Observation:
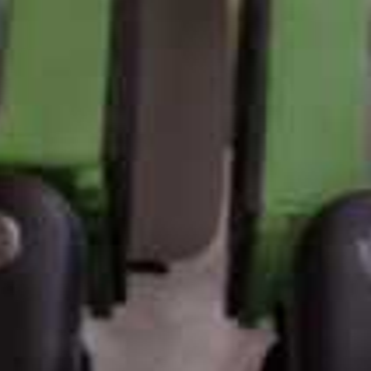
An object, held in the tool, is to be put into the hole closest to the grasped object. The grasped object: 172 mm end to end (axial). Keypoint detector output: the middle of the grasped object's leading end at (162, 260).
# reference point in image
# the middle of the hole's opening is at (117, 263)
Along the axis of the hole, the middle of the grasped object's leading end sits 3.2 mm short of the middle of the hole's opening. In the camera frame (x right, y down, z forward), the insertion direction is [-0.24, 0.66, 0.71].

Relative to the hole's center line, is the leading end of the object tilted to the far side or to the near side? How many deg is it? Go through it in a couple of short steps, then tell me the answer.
If it were straight, the object would be seen about 36° from end-on
It's seen about 24° from end-on
Its rear end leans 36 - 24 = 12° to the near side, so its leading end points to the far side
=> Far side, 12°
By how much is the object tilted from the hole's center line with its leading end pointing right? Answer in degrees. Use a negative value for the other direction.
8
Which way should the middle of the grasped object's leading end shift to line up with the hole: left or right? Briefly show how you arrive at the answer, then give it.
Leading end at (162, 260), hole at (117, 263)
Gap along the axis ≈ 3.2 mm
Pushed straight in, it lands at (156, 272)
Its miss has a component of 39.5 px right
Scale that way ≈ 6.54 px/mm
Offset = 39.5 / 6.54 = 6.0 mm
=> Left
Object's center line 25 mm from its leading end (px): (168, 183)
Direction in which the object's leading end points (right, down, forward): [-0.03, 0.55, 0.84]
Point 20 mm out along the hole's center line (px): (148, 186)
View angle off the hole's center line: 35°
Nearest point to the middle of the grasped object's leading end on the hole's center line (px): (122, 251)
